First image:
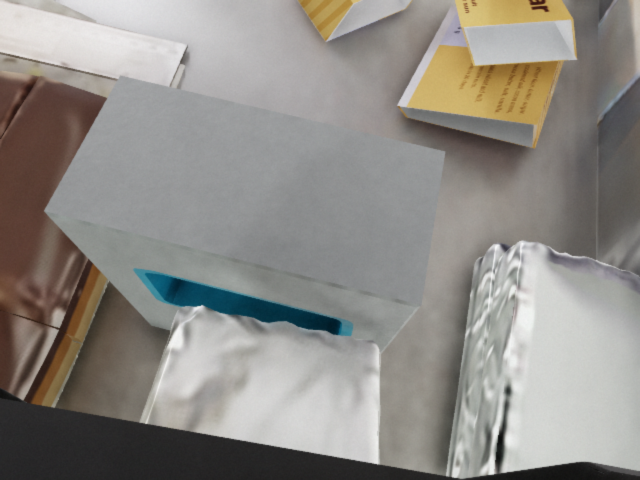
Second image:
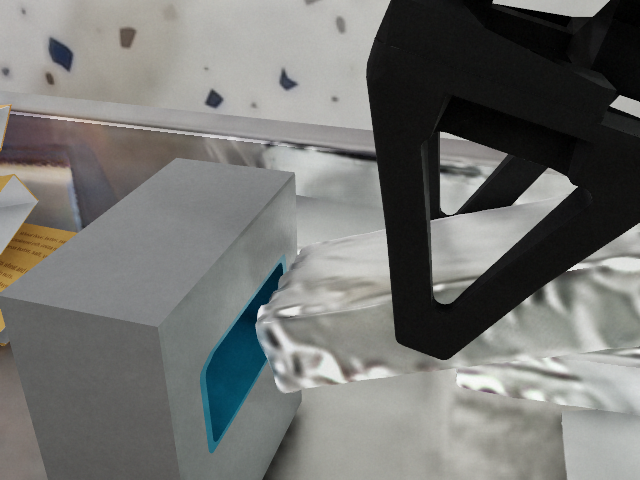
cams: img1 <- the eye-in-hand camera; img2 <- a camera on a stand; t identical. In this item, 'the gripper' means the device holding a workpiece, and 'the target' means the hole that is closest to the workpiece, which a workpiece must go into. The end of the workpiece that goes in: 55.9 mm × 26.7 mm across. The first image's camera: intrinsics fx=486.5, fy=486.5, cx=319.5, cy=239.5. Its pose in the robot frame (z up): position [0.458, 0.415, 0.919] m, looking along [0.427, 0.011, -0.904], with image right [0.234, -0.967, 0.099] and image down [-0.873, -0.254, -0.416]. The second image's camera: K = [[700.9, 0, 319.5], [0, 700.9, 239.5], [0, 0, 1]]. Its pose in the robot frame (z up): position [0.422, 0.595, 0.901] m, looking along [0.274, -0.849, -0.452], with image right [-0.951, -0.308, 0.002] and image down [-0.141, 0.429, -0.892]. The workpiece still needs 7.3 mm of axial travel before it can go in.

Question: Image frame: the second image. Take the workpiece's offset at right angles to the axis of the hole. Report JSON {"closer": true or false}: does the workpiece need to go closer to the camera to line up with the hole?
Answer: {"closer": true}
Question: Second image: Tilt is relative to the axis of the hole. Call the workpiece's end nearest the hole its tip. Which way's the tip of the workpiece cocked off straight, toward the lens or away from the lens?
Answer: Away
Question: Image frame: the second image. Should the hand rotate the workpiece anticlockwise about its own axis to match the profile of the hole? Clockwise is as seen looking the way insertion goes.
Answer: Yes
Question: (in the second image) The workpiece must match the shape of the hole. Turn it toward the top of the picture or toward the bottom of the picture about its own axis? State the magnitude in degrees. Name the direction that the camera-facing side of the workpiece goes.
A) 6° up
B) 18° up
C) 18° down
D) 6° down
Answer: D
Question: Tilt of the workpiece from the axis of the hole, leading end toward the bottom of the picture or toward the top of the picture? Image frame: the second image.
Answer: Down
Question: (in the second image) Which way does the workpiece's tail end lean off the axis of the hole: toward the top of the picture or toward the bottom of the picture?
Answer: Up
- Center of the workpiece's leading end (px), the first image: [278, 339]
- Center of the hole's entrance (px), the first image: [246, 310]
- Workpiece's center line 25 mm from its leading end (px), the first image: [262, 425]
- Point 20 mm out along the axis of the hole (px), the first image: [225, 376]
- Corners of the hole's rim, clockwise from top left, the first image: [141, 269], [345, 320], [335, 345], [164, 302]
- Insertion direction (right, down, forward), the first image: [0.23, -0.87, 0.43]
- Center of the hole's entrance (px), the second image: [251, 345]
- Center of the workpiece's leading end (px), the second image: [286, 313]
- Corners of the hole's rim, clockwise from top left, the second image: [282, 257], [285, 329], [213, 447], [204, 365]
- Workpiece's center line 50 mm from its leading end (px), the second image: [443, 288]
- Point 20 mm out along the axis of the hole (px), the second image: [312, 357]
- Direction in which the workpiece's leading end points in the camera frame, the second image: [-0.93, 0.18, 0.31]
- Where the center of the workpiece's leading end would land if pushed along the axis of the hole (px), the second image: [265, 309]
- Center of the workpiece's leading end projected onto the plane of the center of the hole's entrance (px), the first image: [284, 315]
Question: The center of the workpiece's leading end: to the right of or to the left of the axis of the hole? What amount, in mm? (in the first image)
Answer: Right, 11.4 mm
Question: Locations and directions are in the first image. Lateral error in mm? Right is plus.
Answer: 11.4 mm
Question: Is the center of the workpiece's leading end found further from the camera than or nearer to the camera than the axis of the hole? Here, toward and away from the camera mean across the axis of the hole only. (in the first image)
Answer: Nearer
